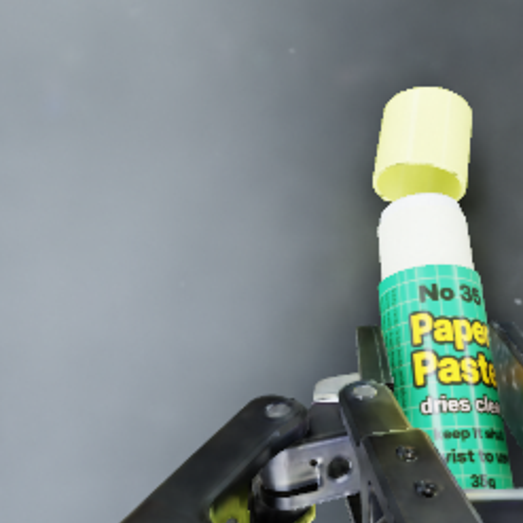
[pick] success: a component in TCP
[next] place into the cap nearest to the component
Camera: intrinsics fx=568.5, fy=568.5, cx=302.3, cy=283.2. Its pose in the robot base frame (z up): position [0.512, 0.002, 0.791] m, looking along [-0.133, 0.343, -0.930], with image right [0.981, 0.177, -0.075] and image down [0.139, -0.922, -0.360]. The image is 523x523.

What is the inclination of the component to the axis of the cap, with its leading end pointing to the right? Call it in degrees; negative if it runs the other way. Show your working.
Leading end at [419, 213]
50 mm back along its center line: [438, 367]
If it were straight, that would be at [401, 367]
The difference has a component of 36.9 px to the right
At about 3.6 px/mm, that's 36.9 / 3.6 = 10.2 mm
Its tail end leans asin(10.2 / 50) = 12° that way, so its leading end points to the left
Answer: -12
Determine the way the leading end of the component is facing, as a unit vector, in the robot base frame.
[-0.20, 0.98, -0.03]
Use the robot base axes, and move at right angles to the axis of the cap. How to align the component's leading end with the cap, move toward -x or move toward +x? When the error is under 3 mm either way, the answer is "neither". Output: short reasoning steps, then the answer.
Move to the right ≈ -1.4 mm, along [1.00, 0.00, 0.05]
Move further from the camera ≈ 4.5 mm, along [0.05, 0.00, -1.00]
x: -1.4 × 1.0 + 4.5 × 0.05 = -1.2 mm
Answer: neither
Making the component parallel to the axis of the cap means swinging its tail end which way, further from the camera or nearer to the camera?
Further
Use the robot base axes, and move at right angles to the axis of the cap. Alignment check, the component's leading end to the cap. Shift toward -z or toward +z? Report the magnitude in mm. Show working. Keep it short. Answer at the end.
Move to the right ≈ -1.4 mm, along [1.00, 0.00, 0.05]
Move further from the camera ≈ 4.5 mm, along [0.05, 0.00, -1.00]
z: -1.4 × 0.05 + 4.5 × -1.0 = -4.6 mm
Answer: 4.6 mm -z
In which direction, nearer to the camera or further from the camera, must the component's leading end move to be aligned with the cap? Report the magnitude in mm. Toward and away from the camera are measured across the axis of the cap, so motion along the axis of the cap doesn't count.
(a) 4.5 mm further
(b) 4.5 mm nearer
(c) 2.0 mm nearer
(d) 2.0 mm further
a
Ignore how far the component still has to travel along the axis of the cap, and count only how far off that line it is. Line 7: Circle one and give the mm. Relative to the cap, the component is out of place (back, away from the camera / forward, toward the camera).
Forward, toward the camera, 4.5 mm
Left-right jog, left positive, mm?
1.4 mm
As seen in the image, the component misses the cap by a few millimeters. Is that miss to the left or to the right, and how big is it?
To the right, 1.4 mm
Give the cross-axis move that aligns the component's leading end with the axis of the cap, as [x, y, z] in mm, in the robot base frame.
[-1.2, 0.0, -4.6]
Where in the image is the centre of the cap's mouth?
[418, 187]
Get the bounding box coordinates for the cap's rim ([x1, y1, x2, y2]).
[377, 163, 461, 208]
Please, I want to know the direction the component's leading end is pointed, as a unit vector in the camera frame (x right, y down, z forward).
[-0.02, -0.92, 0.39]
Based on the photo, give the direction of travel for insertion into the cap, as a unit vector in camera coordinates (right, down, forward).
[0.18, -0.92, 0.34]
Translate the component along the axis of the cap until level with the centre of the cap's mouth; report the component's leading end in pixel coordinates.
[423, 180]
